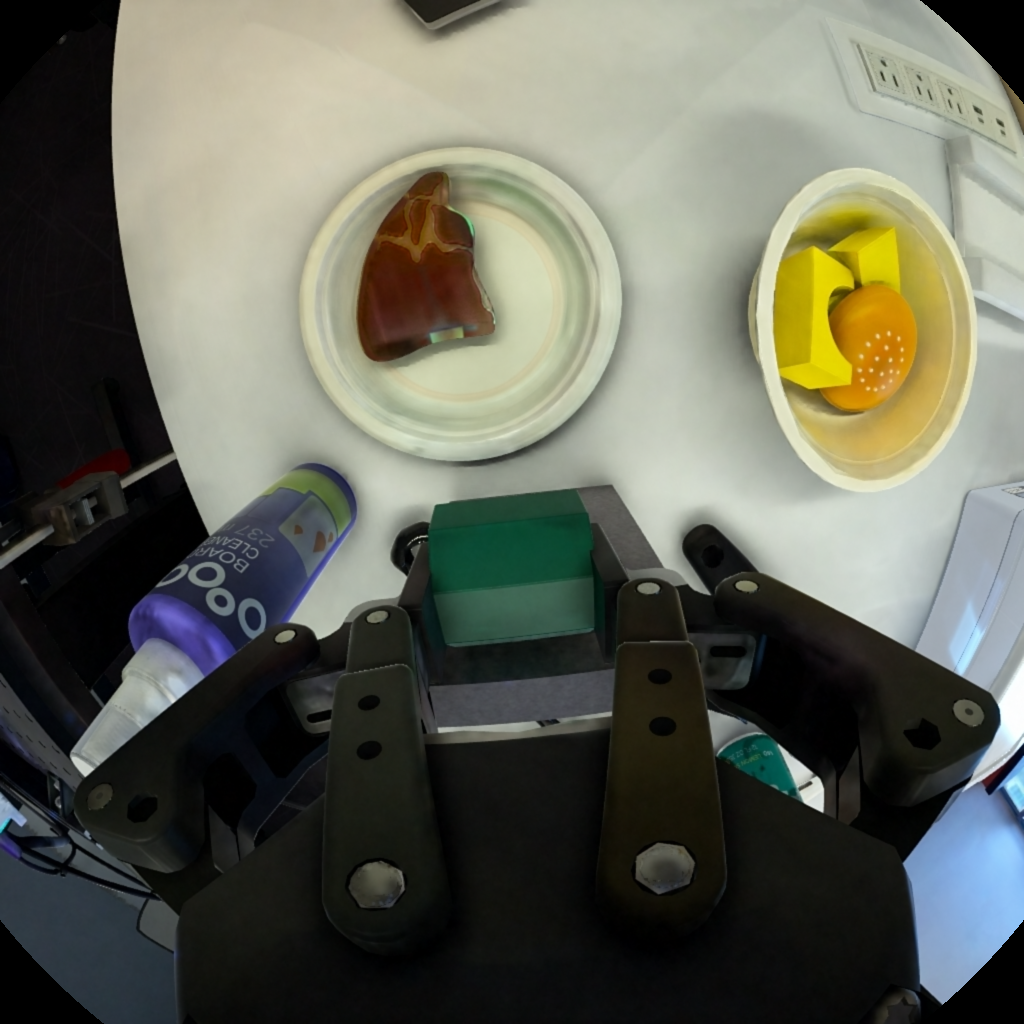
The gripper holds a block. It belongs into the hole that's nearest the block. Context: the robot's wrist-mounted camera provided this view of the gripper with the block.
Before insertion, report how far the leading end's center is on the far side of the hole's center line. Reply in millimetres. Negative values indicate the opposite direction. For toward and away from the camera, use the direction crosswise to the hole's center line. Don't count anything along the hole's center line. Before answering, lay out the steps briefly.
Leading end at (520, 623), hole at (559, 599)
Gap along the axis ≈ 4.4 mm
Pushed straight in, it lands at (521, 634)
Its miss has a component of 31.8 px toward the camera
Scale that way ≈ 1.9 px/mm
Offset = 31.8 / 1.9 = 16.7 mm
Answer: -16.7

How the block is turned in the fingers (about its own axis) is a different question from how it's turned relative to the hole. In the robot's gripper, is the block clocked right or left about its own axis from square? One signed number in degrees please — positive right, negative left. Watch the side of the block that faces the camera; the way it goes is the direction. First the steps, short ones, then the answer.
Across its leading end, its midline runs from (454, 629) to (585, 615)
Square in the fingers, that would run from (454, 629) to (585, 616)
So it's rolled about 1° right
Answer: 1

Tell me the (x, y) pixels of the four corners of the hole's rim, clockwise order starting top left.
(498, 574), (606, 562), (632, 627), (499, 643)

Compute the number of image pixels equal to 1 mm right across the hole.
3.0

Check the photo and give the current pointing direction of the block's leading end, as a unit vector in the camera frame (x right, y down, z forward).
[0.10, 0.90, 0.42]

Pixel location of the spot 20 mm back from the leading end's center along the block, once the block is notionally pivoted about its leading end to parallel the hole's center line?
(513, 567)

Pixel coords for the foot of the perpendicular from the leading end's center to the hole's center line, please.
(558, 588)

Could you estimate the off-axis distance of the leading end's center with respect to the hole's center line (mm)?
21.3
